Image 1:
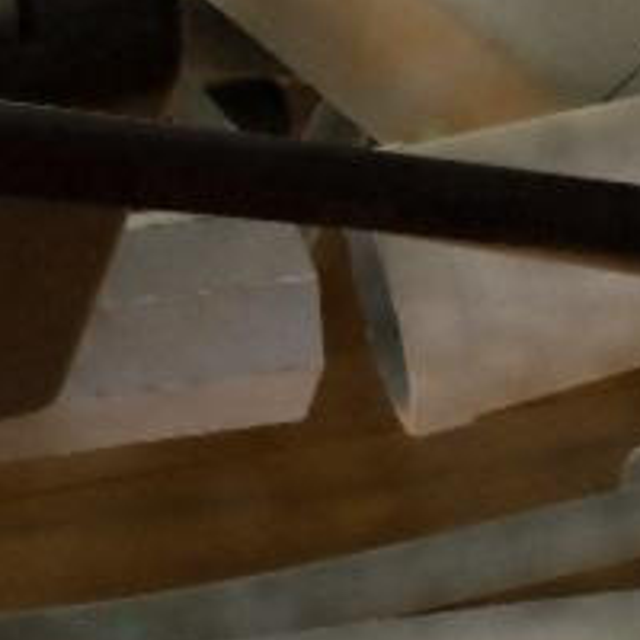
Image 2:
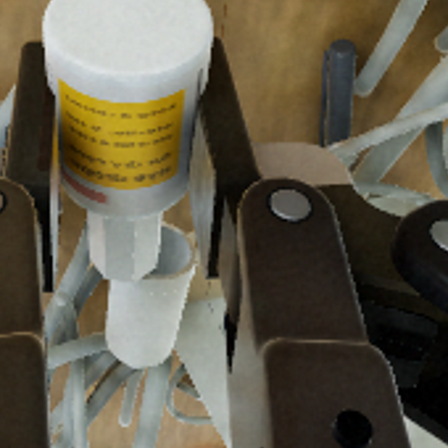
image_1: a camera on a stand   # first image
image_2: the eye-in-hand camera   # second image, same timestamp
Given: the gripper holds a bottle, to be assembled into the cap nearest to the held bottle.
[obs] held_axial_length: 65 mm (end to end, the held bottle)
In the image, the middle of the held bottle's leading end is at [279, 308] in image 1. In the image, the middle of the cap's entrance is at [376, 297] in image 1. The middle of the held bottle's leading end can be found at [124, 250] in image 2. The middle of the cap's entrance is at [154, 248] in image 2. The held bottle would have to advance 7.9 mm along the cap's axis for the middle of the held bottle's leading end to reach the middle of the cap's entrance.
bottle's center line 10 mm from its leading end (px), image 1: [137, 327]
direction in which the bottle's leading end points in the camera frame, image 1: [0.91, -0.13, 0.40]
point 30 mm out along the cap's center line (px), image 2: [173, 140]
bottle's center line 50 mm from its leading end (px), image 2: [127, 84]
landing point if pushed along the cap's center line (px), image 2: [120, 278]
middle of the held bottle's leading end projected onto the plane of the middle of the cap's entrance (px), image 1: [395, 279]
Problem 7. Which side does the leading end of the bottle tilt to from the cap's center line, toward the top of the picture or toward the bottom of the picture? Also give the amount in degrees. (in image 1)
down, 6 degrees
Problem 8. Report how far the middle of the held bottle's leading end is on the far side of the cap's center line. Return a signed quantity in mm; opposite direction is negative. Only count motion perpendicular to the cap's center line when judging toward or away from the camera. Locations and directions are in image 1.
-12.4
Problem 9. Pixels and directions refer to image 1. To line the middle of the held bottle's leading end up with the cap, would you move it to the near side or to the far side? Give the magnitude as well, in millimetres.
far side, 12.4 mm
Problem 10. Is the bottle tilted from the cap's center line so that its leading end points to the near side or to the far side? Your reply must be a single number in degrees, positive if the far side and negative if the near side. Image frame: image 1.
15
